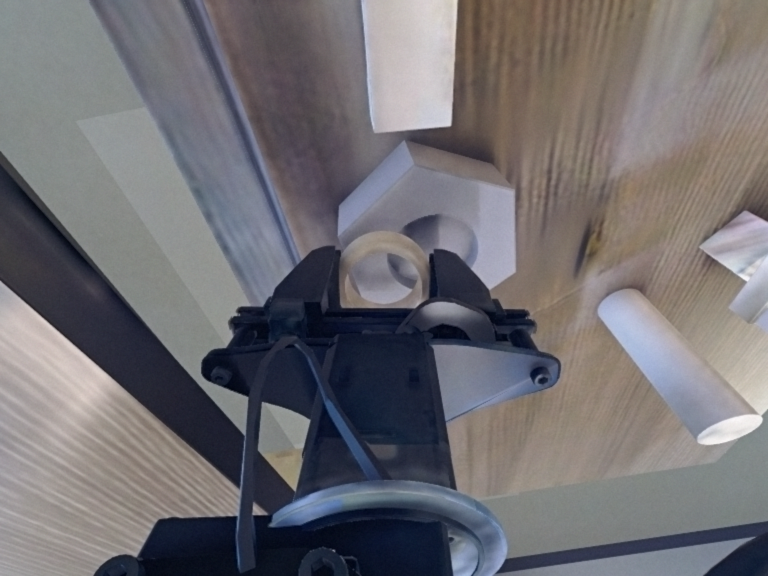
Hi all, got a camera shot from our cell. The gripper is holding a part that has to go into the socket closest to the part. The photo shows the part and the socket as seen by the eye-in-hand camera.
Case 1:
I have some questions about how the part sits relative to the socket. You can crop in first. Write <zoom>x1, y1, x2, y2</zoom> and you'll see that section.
<zoom>190, 90, 490, 390</zoom>
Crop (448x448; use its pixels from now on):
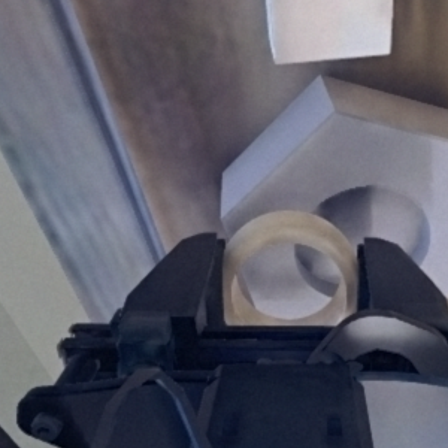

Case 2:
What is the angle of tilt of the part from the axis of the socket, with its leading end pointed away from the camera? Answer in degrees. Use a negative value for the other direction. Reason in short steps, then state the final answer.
Leading end at (288, 273)
10 mm back along its center line: (288, 287)
If it were straight, that would be at (291, 293)
The difference has a component of 5.6 px nearer to the camera
At about 2.69 px/mm, that's 5.6 / 2.69 = 2.1 mm
Its tail end leans asin(2.1 / 10) = 12° that way, so its leading end points further from the camera
Answer: 12

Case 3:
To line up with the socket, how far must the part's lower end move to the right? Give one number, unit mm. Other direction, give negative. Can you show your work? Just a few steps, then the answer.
Leading end at (288, 273), socket at (362, 248)
Gap along the axis ≈ 8.4 mm
Pushed straight in, it lands at (286, 257)
Its miss has a component of 75.9 px to the left
Scale that way ≈ 3.14 px/mm
Offset = 75.9 / 3.14 = 24.2 mm
Answer: 24.2

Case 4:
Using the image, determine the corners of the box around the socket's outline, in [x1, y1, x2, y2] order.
[294, 185, 430, 300]

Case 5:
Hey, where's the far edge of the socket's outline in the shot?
(371, 298)

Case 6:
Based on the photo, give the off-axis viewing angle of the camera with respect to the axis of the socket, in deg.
36 degrees

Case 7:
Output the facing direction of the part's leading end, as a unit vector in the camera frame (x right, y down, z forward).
[0.00, -0.47, 0.88]

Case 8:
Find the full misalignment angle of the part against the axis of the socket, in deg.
12 degrees
